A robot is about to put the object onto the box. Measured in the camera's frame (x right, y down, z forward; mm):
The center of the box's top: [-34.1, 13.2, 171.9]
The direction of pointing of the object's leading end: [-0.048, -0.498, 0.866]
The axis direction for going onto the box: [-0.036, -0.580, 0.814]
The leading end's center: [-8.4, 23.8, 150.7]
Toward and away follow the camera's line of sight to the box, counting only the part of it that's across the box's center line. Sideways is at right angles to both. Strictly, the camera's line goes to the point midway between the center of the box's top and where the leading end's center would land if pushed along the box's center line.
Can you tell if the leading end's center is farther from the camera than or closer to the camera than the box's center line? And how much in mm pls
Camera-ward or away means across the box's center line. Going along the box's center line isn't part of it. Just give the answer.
7.4 mm closer
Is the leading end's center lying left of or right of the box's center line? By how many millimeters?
24.0 mm right
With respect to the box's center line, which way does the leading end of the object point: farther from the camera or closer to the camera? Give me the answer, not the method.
farther
